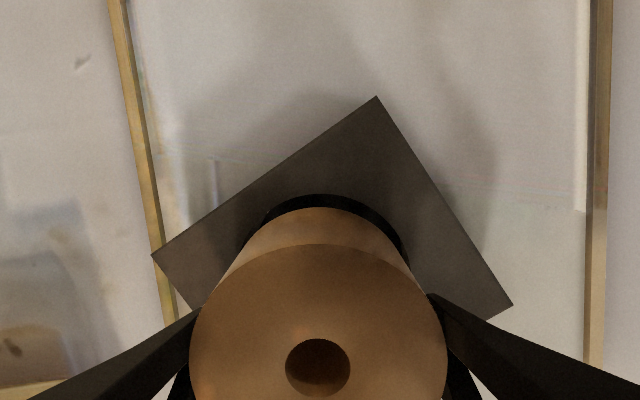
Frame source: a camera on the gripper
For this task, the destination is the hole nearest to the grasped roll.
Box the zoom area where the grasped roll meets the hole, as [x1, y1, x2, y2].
[150, 50, 500, 400]
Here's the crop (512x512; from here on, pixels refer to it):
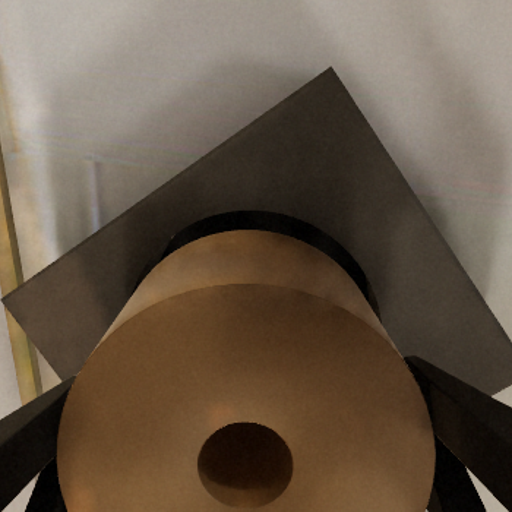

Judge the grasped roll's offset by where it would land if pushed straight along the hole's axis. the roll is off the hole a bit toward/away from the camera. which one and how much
away, 3.8 mm

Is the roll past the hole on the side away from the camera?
Yes
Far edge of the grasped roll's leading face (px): [224, 470]
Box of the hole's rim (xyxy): [127, 210, 382, 453]
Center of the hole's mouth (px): [252, 336]
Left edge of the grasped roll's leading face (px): [120, 331]
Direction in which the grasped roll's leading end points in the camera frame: [0.01, -0.17, 0.98]
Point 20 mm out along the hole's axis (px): [245, 368]
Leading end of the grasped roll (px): [248, 355]
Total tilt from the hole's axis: 4°
